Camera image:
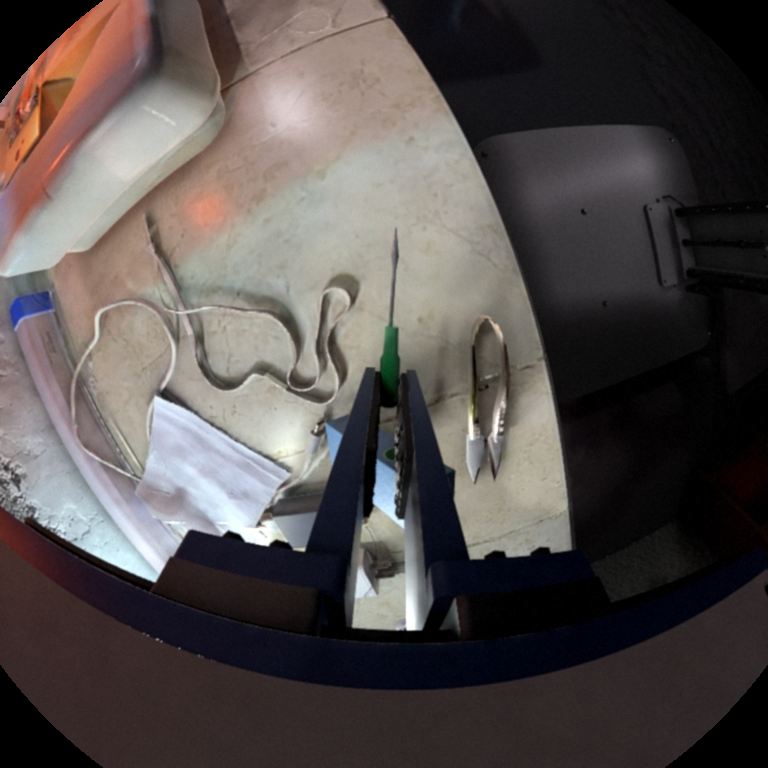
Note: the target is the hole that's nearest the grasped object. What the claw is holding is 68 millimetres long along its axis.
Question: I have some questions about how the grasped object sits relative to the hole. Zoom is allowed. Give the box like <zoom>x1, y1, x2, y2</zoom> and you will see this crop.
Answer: <zoom>270, 310, 490, 530</zoom>
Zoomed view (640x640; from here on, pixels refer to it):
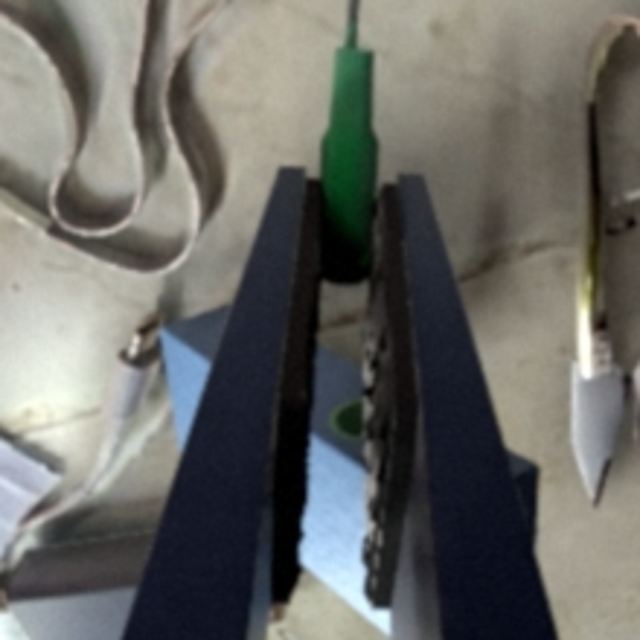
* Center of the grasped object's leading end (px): (343, 278)
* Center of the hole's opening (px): (371, 418)
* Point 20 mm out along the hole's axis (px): (363, 300)
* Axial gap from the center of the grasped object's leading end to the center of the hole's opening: 26 mm
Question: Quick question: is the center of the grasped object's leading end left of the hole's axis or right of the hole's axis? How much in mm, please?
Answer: Left, 3 mm
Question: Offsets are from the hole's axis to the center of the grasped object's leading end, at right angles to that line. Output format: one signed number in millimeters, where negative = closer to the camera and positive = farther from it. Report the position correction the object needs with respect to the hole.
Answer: 6
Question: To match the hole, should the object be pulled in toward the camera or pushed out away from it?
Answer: Pushed out
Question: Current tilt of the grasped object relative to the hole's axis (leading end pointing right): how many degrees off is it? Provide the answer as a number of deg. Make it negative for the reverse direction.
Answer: -7
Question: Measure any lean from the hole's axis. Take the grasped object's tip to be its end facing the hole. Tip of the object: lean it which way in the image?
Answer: Right
